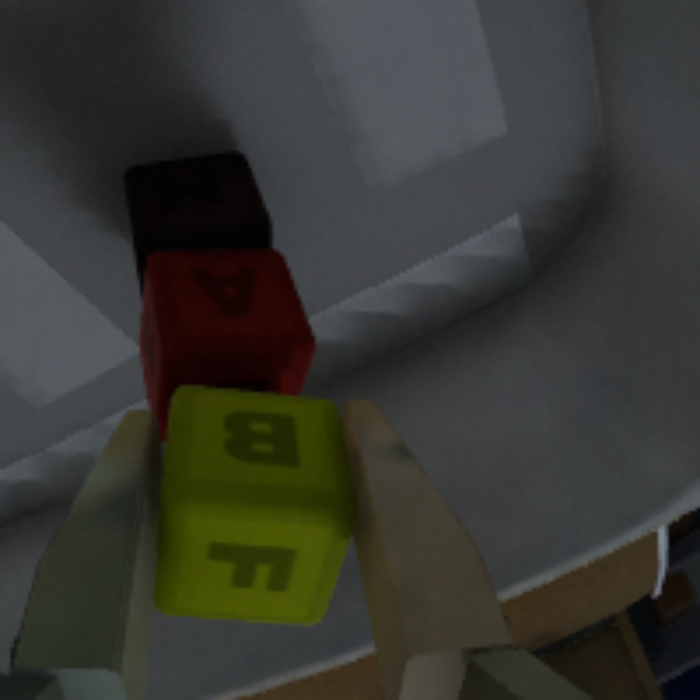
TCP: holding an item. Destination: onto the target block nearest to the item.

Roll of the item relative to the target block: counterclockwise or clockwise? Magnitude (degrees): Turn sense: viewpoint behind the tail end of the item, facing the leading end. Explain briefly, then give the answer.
Across its leading end, its midline runs from (170, 443) to (322, 457)
Matched to the target block, that would run from (170, 444) to (322, 457)
So it's rolled about 0°
So: 0°
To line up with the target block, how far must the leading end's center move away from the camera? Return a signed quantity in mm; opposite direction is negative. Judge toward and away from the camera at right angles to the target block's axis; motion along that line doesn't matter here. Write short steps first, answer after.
Leading end at (246, 451), target block at (234, 400)
Gap along the axis ≈ 13.9 mm
Pushed straight on, it lands at (233, 400)
Its miss has a component of 0.3 px closer to the camera
Scale that way ≈ 2.62 px/mm
Offset = 0.3 / 2.62 = 0.1 mm
So: 0.1
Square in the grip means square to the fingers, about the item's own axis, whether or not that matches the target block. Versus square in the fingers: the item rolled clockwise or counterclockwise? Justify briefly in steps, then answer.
Across its leading end, its midline runs from (170, 443) to (322, 457)
Square in the fingers, that would run from (170, 453) to (323, 448)
So it's rolled about 10° clockwise
So: clockwise
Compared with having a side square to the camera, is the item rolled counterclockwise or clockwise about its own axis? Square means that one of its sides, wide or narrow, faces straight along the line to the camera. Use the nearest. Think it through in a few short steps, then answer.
Across its leading end, its midline runs from (170, 443) to (322, 457)
Square to the camera, that would run from (170, 453) to (323, 448)
So it's rolled about 9° clockwise
So: clockwise
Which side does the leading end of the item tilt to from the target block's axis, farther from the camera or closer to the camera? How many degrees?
farther, 19°
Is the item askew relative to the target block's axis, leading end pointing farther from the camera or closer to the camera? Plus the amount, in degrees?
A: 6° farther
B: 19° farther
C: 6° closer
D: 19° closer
B
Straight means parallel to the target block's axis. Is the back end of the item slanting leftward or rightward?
It slants leftward.
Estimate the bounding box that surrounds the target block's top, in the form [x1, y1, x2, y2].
[158, 349, 317, 447]
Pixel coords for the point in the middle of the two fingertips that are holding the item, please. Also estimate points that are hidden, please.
(250, 440)
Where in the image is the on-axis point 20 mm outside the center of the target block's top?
(253, 475)
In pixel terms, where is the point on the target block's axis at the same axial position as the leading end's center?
(247, 451)
